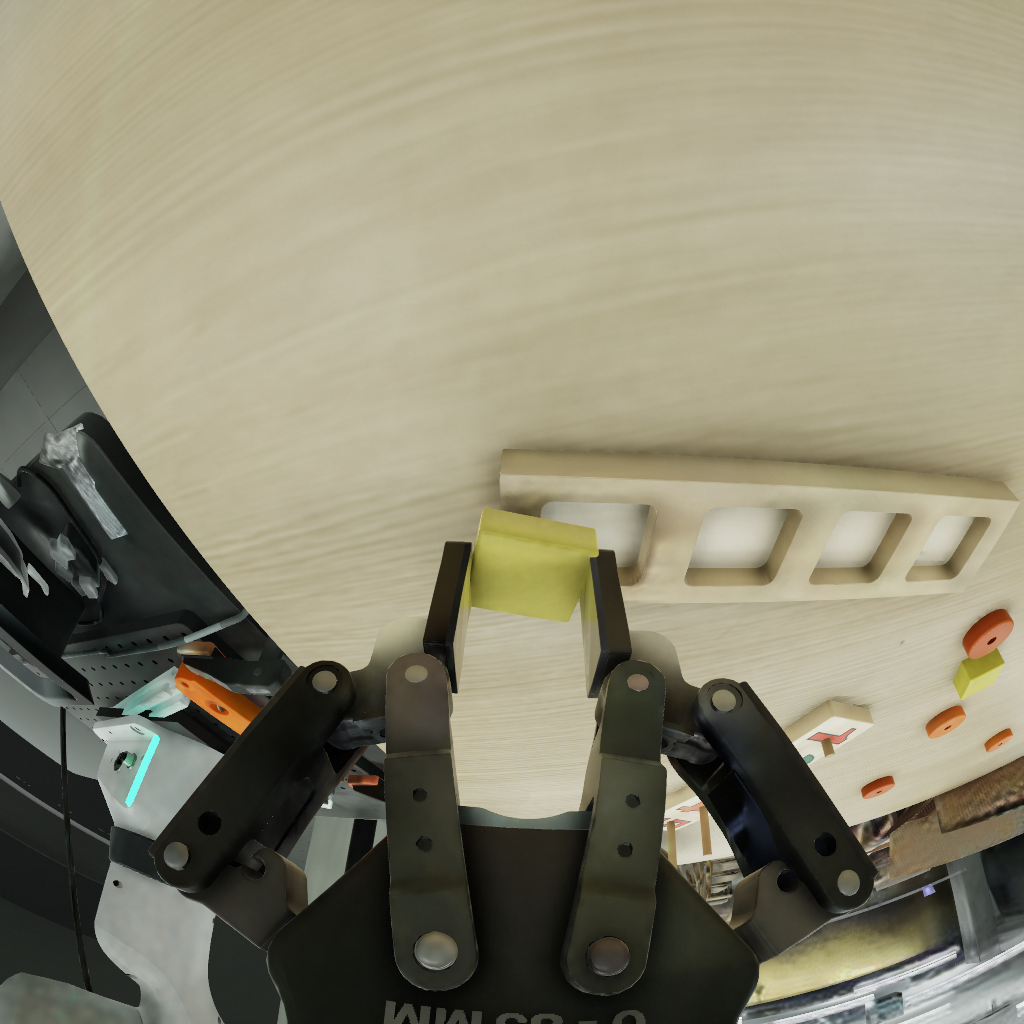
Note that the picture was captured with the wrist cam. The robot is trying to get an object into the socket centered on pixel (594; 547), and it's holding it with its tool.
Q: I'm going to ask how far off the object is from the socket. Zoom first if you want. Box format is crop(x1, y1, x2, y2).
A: crop(330, 250, 810, 730)
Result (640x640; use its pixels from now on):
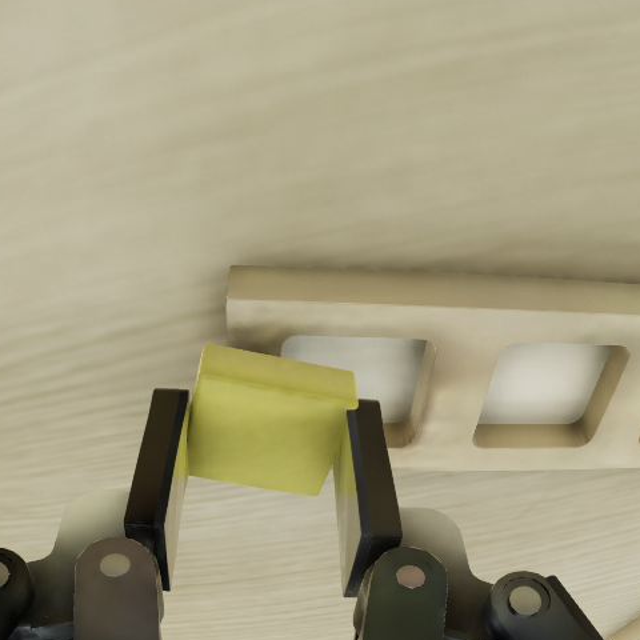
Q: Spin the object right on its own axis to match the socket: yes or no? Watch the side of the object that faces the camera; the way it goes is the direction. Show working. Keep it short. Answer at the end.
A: Across its leading end, its midline runs from [192, 393] to [335, 419]
Matched to the socket, that would run from [192, 404] to [338, 408]
So it's rolled about 12° right
Final answer: no
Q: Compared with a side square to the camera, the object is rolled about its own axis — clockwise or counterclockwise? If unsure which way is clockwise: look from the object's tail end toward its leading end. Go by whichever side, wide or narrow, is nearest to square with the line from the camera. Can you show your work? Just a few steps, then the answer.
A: Across its leading end, its midline runs from [192, 393] to [335, 419]
Square to the camera, that would run from [192, 404] to [338, 408]
So it's rolled about 12° clockwise
Final answer: clockwise
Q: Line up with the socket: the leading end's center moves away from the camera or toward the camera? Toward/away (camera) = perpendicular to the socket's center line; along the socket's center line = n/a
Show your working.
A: Leading end at [265, 406], socket at [353, 397]
Gap along the axis ≈ 11.7 mm
Pushed straight in, it lands at [266, 370]
Its miss has a component of 30.3 px toward the camera
Scale that way ≈ 3.17 px/mm
Offset = 30.3 / 3.17 = 9.6 mm
Final answer: away
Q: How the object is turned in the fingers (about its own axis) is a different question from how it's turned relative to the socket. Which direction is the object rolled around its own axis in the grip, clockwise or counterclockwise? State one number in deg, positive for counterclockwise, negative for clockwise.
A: -10
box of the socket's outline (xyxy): [275, 335, 440, 449]
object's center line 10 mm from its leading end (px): [264, 440]
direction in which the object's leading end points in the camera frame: [0.05, -0.62, 0.78]
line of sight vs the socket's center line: 44°
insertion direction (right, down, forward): [0.04, -0.64, 0.77]
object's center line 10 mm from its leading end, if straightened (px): [264, 440]
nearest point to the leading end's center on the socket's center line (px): [357, 432]
